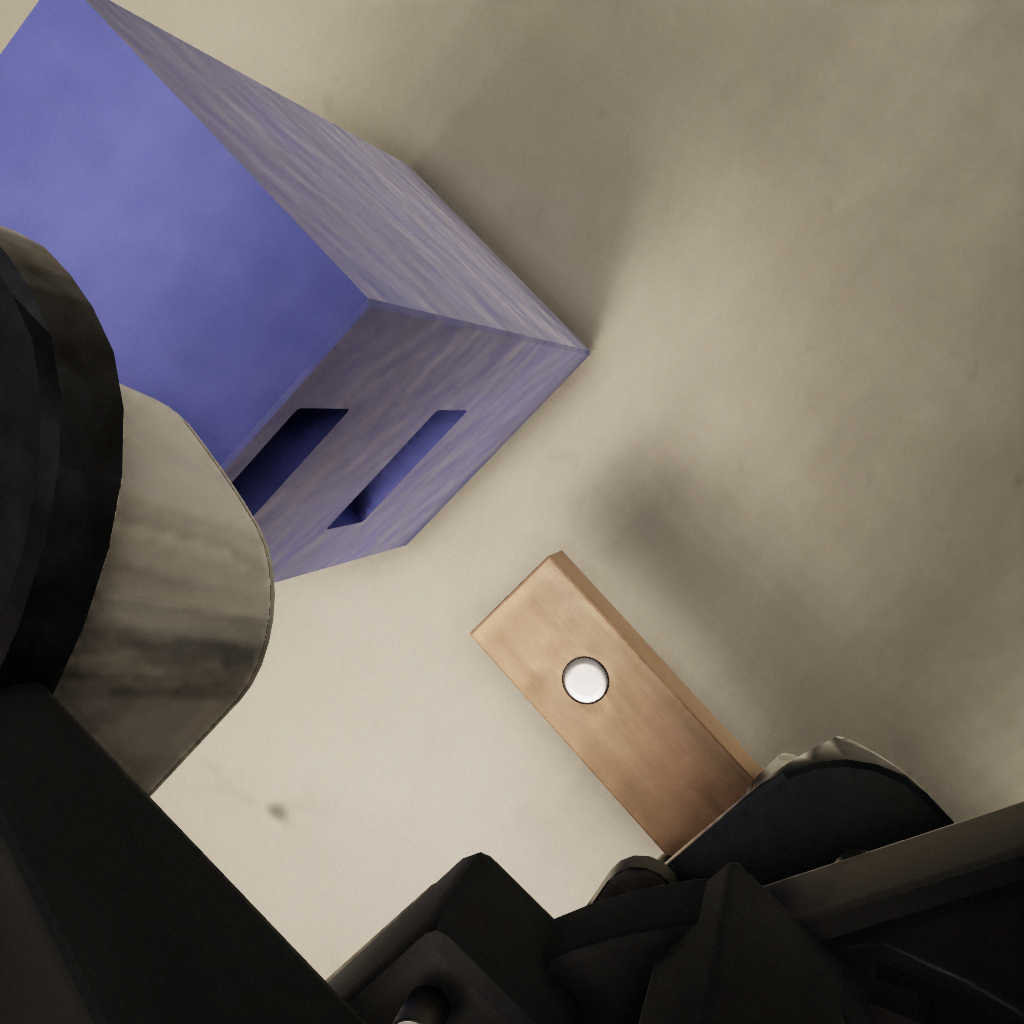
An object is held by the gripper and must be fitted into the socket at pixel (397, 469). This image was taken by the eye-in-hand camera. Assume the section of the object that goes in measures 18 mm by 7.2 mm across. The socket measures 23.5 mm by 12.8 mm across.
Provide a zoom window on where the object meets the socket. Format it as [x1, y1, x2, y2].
[260, 260, 880, 880]
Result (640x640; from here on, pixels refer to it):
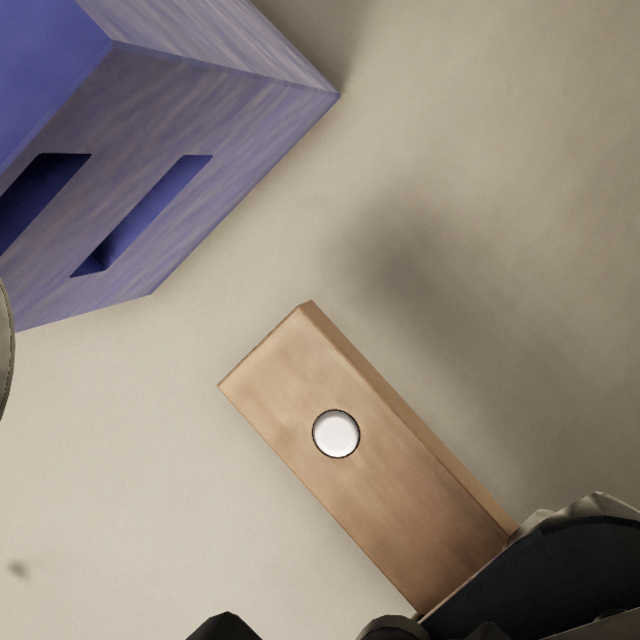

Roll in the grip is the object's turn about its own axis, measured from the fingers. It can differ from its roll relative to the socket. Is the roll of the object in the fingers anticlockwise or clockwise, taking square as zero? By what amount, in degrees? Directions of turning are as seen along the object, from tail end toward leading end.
anticlockwise, 1 degree

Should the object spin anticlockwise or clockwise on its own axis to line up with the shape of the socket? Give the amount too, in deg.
clockwise, 1 degree

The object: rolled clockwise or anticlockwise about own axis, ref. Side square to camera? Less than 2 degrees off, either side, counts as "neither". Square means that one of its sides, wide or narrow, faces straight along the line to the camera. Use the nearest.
anticlockwise

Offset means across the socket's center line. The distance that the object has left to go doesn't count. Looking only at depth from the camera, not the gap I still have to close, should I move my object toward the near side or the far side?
Toward the near side.

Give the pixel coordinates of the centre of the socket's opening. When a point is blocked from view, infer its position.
x=142, y=215

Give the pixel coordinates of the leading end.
x=263, y=342

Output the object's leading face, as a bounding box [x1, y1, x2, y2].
[214, 298, 311, 386]

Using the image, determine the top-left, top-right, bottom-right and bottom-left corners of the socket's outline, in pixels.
x=183, y=154, x=214, y=155, x=106, y=270, x=67, y=278

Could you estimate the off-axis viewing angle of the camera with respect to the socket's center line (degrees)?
77 degrees

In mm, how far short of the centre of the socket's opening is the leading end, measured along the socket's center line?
22.7 mm

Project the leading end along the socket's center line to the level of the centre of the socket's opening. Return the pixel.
x=160, y=231
